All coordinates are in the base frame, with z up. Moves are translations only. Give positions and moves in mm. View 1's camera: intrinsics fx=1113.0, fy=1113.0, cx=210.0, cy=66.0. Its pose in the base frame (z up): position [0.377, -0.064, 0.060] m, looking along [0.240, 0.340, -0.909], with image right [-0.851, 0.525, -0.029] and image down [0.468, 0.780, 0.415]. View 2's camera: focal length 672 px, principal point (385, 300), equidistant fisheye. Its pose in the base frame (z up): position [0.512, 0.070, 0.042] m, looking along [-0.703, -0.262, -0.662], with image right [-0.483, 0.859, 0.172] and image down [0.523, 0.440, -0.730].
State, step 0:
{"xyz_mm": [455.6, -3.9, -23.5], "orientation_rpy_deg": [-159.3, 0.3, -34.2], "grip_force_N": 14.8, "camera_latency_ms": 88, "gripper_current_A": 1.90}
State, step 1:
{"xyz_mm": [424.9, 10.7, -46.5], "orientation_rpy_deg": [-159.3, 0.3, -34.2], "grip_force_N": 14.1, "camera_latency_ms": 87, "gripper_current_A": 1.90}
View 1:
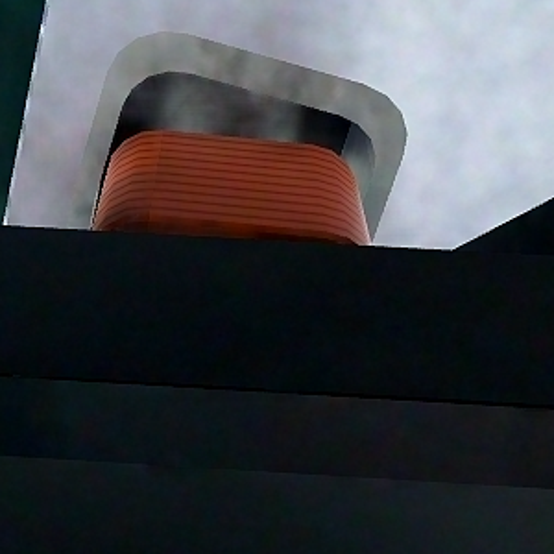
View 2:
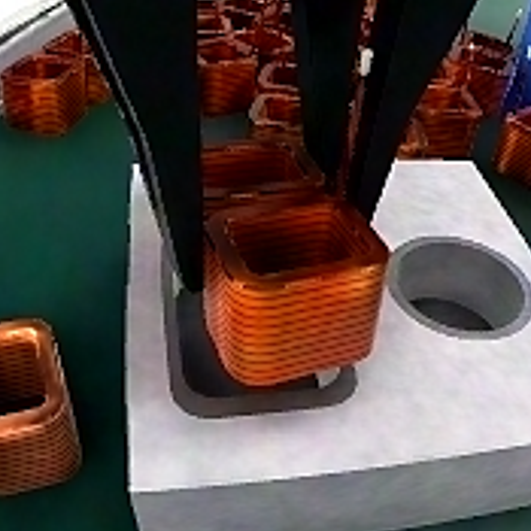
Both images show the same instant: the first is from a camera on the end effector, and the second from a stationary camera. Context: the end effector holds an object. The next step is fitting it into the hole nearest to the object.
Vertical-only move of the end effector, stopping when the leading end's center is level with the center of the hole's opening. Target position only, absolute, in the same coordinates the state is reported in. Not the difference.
[424.9, 10.7, -50.9]
